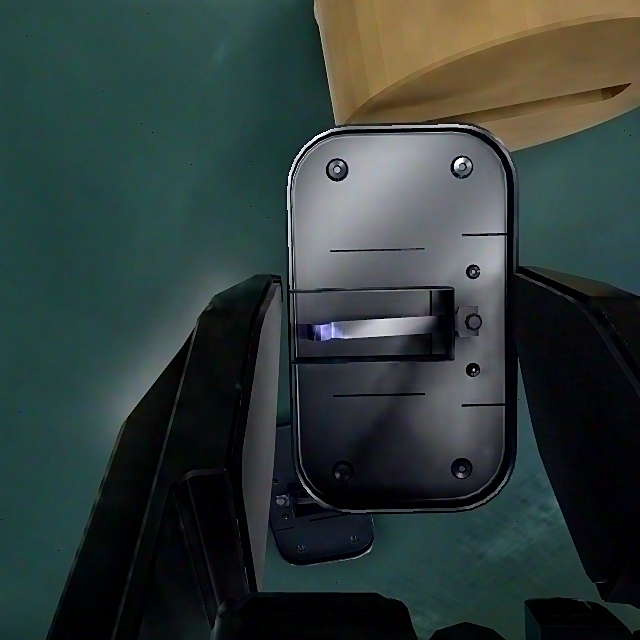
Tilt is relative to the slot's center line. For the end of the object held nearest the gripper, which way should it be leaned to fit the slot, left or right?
right
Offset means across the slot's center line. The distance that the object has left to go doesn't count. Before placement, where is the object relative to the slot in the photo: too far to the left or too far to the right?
It's too far to the left.
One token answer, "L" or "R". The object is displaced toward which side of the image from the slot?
L
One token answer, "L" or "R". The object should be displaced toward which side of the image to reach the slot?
R
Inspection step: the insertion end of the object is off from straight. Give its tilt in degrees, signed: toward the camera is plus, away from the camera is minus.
4°
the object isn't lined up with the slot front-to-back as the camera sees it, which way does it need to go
back, away from the camera
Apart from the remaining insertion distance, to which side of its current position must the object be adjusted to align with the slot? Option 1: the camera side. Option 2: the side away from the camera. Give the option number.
2
